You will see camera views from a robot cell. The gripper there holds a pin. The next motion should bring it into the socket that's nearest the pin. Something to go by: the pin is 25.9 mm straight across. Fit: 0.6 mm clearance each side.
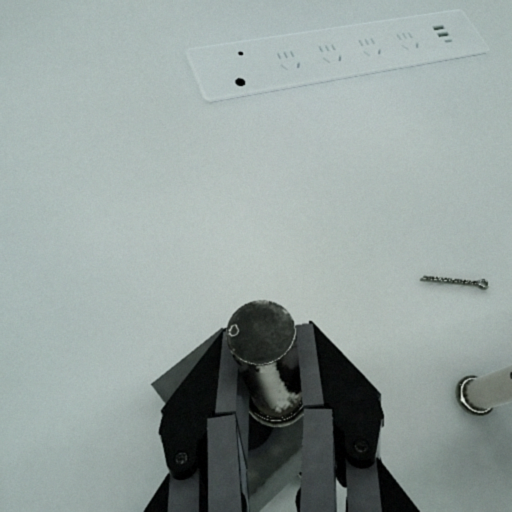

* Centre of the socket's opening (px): (244, 419)
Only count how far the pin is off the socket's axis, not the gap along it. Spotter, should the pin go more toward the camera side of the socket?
No
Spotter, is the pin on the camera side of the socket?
Yes
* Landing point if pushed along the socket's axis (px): (283, 419)
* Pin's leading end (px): (277, 393)
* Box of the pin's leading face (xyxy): [244, 361, 310, 427]
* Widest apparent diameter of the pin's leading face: 66 px
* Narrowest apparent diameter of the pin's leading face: 65 px
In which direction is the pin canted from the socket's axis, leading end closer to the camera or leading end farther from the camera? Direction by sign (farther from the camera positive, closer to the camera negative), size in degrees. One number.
4.1
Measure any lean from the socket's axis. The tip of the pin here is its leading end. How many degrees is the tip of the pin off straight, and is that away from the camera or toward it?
4.1°, away from the camera
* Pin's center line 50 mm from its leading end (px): (265, 349)
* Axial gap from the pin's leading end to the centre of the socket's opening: 33 mm
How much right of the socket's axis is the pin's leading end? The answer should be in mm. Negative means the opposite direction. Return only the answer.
17
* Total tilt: 4.2°
